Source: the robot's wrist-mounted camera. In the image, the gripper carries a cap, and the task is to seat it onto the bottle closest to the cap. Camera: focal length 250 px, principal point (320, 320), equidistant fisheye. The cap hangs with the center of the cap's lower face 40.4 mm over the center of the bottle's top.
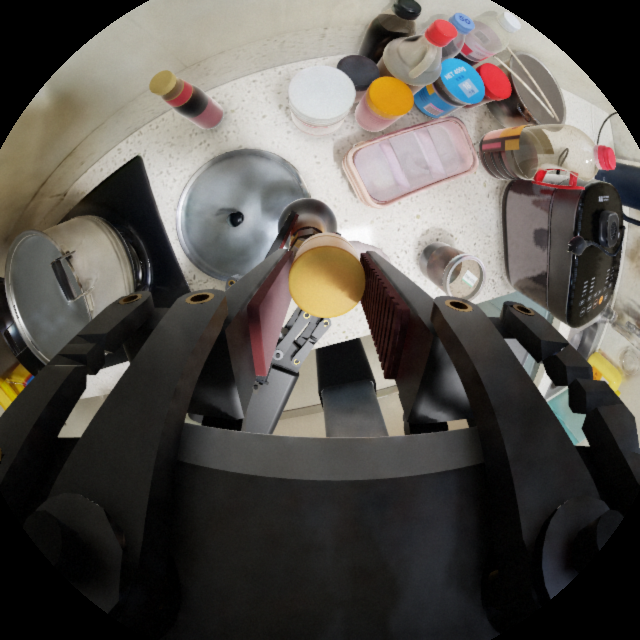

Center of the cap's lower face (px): (326, 261)
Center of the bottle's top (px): (308, 253)
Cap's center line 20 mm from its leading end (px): (326, 274)
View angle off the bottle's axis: 12.8°
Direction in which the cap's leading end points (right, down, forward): [0.02, -0.51, 0.86]
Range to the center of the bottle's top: 17.6 cm
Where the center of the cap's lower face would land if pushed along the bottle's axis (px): (321, 247)
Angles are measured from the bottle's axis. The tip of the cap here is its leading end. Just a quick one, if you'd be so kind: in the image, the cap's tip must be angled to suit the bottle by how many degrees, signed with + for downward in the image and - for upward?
+2.9°
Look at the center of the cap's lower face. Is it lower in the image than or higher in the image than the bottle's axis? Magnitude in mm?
Higher, 4.1 mm
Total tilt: 5.4°
